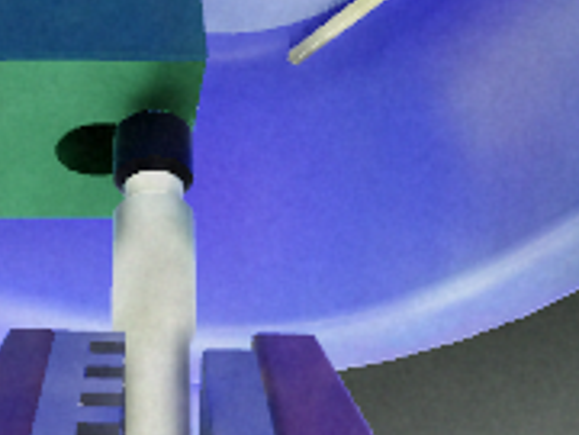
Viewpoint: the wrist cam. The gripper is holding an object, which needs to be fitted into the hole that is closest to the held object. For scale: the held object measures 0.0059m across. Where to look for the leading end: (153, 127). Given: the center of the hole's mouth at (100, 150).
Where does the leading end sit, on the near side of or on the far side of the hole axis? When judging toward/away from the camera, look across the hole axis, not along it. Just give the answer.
near side

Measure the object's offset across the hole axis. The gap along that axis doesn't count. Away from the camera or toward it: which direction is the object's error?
Toward the camera.

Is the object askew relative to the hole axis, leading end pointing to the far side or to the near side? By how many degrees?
far side, 1°

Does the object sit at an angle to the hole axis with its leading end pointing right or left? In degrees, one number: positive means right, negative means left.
+3

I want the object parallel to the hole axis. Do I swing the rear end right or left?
right

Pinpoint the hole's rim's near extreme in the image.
(97, 122)

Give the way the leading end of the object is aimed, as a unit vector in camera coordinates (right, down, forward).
[0.02, -0.91, 0.40]

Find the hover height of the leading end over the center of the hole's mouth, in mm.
1.2 mm

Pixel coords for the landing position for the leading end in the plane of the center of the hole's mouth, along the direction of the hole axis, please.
(152, 115)
